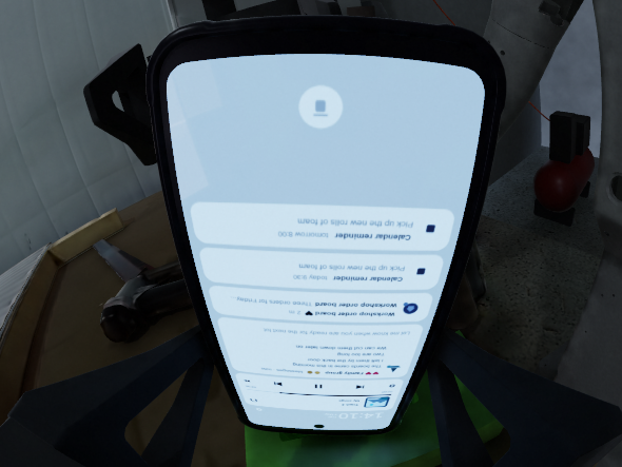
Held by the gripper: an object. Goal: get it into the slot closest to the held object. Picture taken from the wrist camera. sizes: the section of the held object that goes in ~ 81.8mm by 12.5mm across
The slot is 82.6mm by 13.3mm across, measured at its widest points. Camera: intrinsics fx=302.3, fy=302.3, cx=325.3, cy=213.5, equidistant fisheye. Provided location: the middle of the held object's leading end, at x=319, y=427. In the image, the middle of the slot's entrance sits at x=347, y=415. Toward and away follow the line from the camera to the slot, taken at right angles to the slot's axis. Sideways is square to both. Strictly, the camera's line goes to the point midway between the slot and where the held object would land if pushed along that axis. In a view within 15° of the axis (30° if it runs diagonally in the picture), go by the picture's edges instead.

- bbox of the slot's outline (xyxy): [278, 383, 420, 442]
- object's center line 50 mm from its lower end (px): x=319, y=382
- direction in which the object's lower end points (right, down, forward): [-0.02, 0.89, 0.45]
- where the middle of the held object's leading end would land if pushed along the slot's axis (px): x=324, y=433
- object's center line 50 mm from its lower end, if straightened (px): x=288, y=383

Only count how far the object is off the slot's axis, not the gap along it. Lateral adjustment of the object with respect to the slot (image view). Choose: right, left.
Right

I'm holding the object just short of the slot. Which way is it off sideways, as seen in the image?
Left.

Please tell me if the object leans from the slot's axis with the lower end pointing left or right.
left

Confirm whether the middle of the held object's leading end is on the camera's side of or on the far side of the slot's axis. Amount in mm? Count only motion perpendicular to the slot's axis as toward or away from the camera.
camera's side, 3.2 mm

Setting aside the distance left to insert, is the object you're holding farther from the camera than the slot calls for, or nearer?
Nearer

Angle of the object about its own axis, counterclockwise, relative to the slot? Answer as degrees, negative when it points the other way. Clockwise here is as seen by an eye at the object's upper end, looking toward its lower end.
-12.6

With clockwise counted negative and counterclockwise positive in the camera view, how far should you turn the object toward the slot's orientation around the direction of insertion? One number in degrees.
+12.6°
